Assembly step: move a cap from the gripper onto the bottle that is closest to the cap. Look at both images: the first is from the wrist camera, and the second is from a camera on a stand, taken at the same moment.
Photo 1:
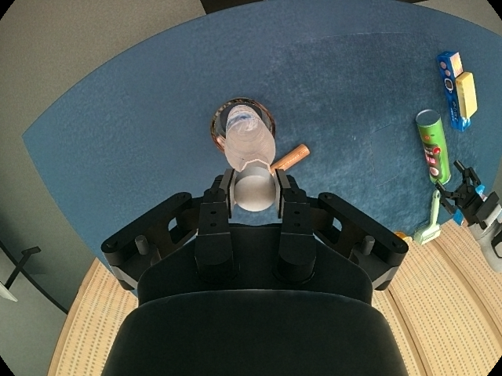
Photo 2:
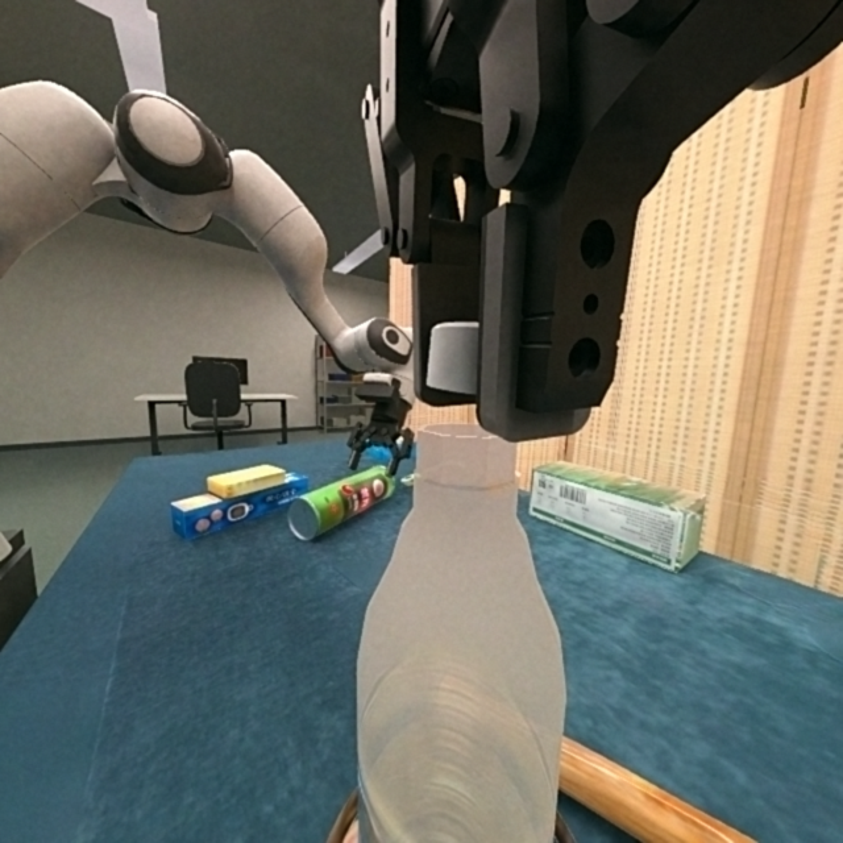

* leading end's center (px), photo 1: (254, 184)
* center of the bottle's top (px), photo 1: (256, 173)
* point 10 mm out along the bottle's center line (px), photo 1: (257, 179)
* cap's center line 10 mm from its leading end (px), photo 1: (254, 191)
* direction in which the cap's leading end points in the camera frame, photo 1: [0.01, -0.53, 0.85]
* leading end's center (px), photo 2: (488, 390)
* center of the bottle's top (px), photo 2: (466, 429)
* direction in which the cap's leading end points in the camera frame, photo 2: [-0.09, 0.98, 0.20]
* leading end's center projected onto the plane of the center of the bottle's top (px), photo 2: (486, 429)
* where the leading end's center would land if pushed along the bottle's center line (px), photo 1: (253, 178)
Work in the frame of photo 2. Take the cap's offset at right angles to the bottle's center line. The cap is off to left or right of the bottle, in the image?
Right
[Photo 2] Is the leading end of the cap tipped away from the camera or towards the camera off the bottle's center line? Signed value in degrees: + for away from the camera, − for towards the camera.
3
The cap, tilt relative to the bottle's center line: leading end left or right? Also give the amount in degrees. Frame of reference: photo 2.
left, 5°
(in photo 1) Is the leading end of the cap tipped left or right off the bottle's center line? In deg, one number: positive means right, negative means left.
6
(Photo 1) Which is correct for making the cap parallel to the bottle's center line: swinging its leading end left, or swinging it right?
left
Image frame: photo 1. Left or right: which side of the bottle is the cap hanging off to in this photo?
left
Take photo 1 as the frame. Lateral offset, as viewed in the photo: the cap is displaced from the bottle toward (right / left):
Left
